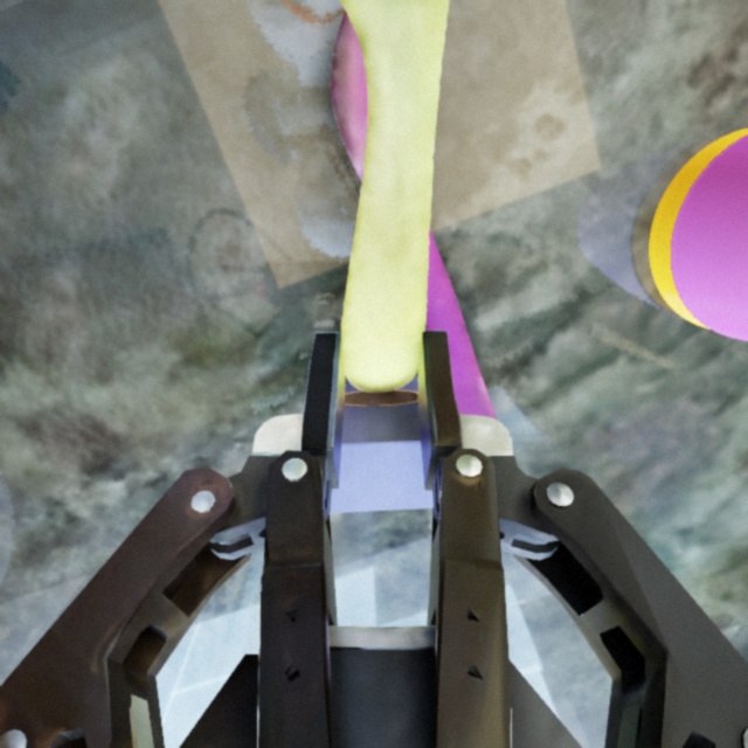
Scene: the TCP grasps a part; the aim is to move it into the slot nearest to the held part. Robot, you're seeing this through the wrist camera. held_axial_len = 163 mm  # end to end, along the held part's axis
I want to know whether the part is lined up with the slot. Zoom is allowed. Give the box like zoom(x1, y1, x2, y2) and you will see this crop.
zoom(150, 130, 490, 470)
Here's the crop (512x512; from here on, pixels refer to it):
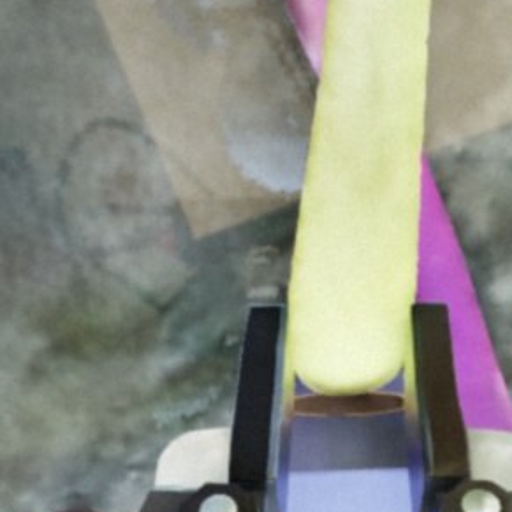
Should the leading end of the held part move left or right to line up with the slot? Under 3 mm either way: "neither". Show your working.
Leading end at [346, 392], slot at [346, 403]
Gap along the axis ≈ 3.4 mm
Pushed straight in, it lands at [345, 403]
Its miss has a component of 1.1 px left
Scale that way ≈ 4.9 px/mm
Offset = 1.1 / 4.9 = 0.2 mm
=> neither
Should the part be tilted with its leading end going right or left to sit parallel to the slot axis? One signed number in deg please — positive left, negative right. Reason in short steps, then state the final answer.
Leading end at [346, 392]
50 mm back along its center line: [356, 201]
If it were straight, that would be at [363, 182]
The difference has a component of 5.4 px left
At about 6.46 px/mm, that's 5.4 / 6.46 = 0.8 mm
Its tail end leans asin(0.8 / 50) = 1° that way, so its leading end points right
=> 1
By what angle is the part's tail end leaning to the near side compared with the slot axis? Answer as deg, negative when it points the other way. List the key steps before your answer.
Leading end at [346, 392]
50 mm back along its center line: [356, 201]
If it were straight, that would be at [363, 182]
The difference has a component of 18.0 px to the near side
At about 3.78 px/mm, that's 18.0 / 3.78 = 4.8 mm
Its tail end leans asin(4.8 / 50) = 6° that way, so its leading end points to the far side
=> 6
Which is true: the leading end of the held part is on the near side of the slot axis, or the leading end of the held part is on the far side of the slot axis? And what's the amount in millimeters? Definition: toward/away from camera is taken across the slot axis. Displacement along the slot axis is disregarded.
near side, 0.1 mm
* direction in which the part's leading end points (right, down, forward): [-0.02, 0.61, 0.79]
